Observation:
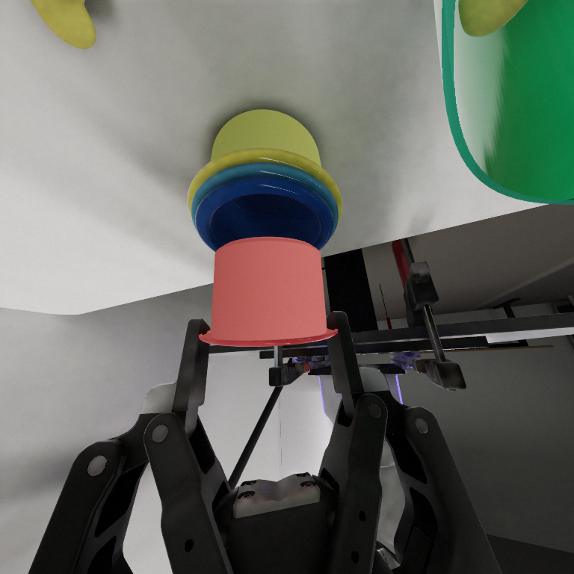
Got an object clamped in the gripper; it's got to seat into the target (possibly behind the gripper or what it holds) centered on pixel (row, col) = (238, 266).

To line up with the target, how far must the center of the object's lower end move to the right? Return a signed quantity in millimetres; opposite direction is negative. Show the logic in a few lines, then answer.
Leading end at (268, 253), target at (266, 238)
Gap along the axis ≈ 9.1 mm
Pushed straight in, it lands at (268, 239)
Its miss has a component of 1.8 px to the right
Scale that way ≈ 1.78 px/mm
Offset = 1.8 / 1.78 = 1.0 mm
So: -1.0

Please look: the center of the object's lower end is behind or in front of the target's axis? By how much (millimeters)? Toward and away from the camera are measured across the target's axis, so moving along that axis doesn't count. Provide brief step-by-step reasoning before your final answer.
Leading end at (268, 253), target at (266, 238)
Gap along the axis ≈ 9.1 mm
Pushed straight in, it lands at (268, 239)
Its miss has a component of 0.9 px away from the viewer
Scale that way ≈ 1.03 px/mm
Offset = 0.9 / 1.03 = 0.9 mm
So: 0.9 mm behind

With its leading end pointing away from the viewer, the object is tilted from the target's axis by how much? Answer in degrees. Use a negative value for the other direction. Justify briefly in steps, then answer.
If it were straight, the object would be seen about 59° from end-on
It's seen about 74° from end-on
Its back end leans 74 - 59 = 15° away from the viewer, so its leading end points toward the viewer
So: -15

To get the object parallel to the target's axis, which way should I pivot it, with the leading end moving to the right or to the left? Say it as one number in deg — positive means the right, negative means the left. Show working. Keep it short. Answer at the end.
Leading end at (268, 253)
30 mm back along its center line: (270, 308)
If it were straight, that would be at (269, 306)
The difference has a component of 0.5 px to the right
At about 1.95 px/mm, that's 0.5 / 1.95 = 0.3 mm
Its back end leans asin(0.3 / 30) = 1° that way, so its leading end points to the left
So: 1

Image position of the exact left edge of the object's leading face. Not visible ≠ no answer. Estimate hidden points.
(218, 253)

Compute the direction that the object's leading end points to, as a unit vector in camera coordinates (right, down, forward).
[-0.03, -0.99, 0.11]

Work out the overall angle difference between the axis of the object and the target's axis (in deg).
14
